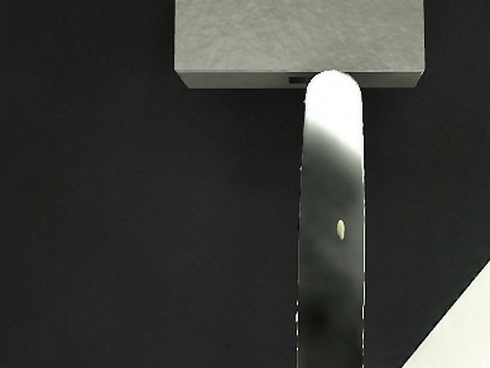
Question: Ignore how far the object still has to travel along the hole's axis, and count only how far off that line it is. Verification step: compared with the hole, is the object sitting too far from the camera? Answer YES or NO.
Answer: NO
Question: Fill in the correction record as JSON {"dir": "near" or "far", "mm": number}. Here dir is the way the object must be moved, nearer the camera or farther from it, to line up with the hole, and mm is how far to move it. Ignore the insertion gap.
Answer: {"dir": "far", "mm": 7.9}
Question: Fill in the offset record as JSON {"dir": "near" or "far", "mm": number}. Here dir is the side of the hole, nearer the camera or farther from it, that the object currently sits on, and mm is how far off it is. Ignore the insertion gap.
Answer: {"dir": "near", "mm": 7.9}
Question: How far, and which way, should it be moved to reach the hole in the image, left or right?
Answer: 2.9 mm left
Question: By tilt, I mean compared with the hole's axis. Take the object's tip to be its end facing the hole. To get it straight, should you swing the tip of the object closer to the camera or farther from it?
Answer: farther
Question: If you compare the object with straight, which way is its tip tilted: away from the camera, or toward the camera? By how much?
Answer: Toward the camera, 6 degrees
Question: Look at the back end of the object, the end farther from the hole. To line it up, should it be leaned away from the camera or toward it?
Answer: Toward it
